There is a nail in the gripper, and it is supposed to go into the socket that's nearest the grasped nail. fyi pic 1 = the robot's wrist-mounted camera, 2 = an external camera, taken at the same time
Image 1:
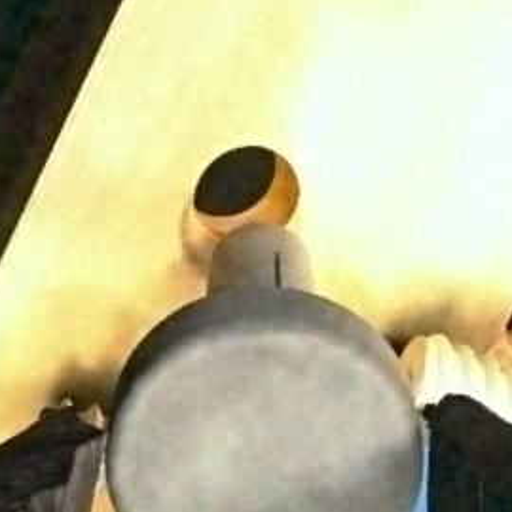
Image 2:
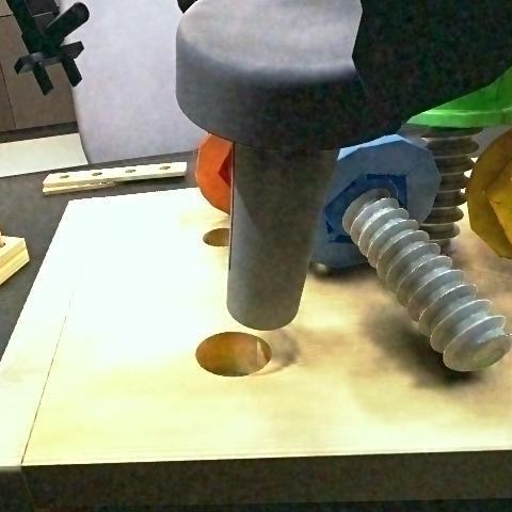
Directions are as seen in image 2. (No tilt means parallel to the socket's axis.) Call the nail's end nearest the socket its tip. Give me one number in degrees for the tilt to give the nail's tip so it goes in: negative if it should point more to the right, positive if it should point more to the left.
-5°

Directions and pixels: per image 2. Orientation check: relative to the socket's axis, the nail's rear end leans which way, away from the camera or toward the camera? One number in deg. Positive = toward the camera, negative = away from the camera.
15

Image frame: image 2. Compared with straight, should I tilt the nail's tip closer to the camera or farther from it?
Closer to the camera.

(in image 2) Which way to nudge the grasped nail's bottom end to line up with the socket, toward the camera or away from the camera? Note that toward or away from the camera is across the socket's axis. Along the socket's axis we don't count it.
toward

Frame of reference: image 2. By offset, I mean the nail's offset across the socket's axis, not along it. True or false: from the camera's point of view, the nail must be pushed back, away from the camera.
False
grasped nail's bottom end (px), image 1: [260, 269]
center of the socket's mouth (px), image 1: [246, 197]
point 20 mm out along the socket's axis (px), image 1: [287, 254]
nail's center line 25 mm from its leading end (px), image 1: [261, 347]
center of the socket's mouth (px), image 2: [232, 352]
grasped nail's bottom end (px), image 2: [261, 304]
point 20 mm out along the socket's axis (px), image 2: [228, 268]
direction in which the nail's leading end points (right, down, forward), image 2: [0.09, 0.67, 0.74]
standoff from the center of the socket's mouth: 9.7 mm
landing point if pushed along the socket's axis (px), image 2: [262, 343]
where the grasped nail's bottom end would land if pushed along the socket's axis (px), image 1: [242, 241]

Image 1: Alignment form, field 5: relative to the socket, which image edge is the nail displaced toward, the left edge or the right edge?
Left edge

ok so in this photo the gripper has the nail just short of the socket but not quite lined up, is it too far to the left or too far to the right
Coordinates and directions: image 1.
too far to the left

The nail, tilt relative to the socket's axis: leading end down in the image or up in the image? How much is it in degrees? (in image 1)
down, 3 degrees

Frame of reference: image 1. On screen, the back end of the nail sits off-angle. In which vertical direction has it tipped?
Up
